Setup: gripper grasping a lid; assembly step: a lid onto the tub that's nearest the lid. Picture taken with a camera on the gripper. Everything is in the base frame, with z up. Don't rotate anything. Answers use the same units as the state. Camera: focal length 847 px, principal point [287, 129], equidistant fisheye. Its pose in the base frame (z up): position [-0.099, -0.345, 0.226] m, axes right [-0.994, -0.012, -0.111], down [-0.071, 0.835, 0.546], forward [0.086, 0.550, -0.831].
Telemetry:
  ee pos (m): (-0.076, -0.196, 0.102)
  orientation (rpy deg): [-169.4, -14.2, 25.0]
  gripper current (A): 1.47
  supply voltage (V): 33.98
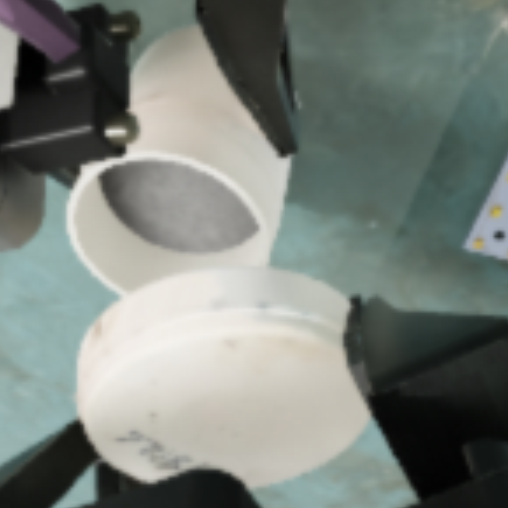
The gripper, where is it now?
(-0.076, -0.196, 0.102)
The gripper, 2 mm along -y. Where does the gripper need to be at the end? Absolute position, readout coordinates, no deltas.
(-0.076, -0.198, 0.102)
